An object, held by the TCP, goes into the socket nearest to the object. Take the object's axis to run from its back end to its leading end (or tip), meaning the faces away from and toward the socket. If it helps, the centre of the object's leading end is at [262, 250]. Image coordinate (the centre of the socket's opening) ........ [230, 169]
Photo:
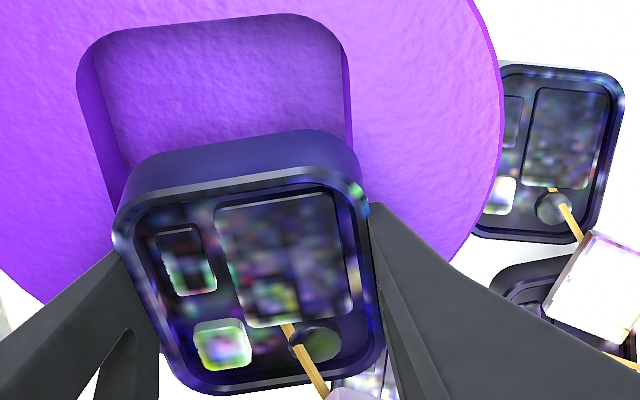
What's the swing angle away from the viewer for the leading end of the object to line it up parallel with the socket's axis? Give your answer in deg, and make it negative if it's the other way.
2
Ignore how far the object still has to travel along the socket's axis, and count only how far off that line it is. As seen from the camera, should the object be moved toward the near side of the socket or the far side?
near
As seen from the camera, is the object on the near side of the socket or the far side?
far
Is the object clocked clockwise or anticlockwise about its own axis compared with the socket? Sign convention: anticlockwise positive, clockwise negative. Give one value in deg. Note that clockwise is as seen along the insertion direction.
4
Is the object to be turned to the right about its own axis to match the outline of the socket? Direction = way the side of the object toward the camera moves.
yes
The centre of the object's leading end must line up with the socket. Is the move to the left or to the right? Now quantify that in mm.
left, 5.9 mm
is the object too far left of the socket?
no
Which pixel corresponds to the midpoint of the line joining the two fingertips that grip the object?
[257, 249]
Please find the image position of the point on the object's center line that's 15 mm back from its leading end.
[261, 310]
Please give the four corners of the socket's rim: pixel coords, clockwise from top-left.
[57, 35], [345, 6], [359, 270], [141, 295]
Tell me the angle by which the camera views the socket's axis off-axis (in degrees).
31°
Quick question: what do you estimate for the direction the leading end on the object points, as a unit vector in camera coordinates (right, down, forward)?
[-0.07, -0.58, 0.81]
